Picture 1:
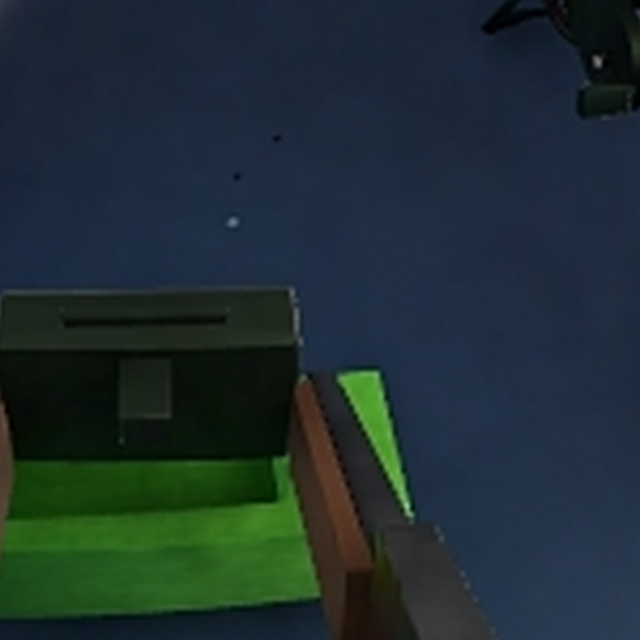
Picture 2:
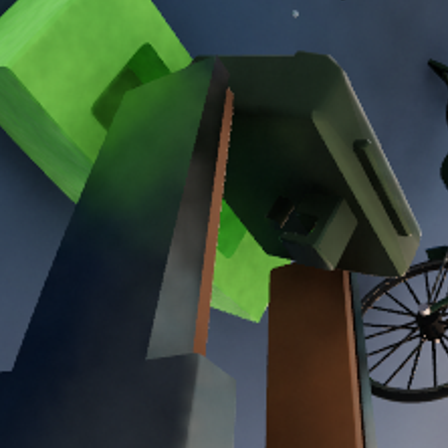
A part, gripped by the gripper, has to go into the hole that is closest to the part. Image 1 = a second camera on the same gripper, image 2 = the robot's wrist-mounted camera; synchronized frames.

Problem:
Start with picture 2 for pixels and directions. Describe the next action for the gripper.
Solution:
Twist the part 3° counterclockwise, as seen from its tail end. Move the part 3.0 mm closer to the camera. Then push it straight in.
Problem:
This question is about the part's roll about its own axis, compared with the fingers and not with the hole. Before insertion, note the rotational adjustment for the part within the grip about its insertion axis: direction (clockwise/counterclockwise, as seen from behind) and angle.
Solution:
Counterclockwise, 2°
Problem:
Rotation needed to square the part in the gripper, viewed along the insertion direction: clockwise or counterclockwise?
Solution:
Counterclockwise
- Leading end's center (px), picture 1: (150,427)
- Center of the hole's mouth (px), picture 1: (138,465)
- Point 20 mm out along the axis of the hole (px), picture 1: (133,401)
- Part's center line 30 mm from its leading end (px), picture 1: (144,313)
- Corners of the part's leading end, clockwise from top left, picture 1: (18,391), (282,387), (289,460), (11,463)
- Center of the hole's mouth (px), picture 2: (189,160)
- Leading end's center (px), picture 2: (233,163)
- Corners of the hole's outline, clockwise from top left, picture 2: (146,39), (267,195), (229,261), (87,109)
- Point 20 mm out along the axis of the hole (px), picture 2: (268,169)
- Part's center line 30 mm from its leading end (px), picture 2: (375,177)
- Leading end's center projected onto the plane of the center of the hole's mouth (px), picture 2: (201,159)
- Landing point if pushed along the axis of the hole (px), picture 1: (151,454)
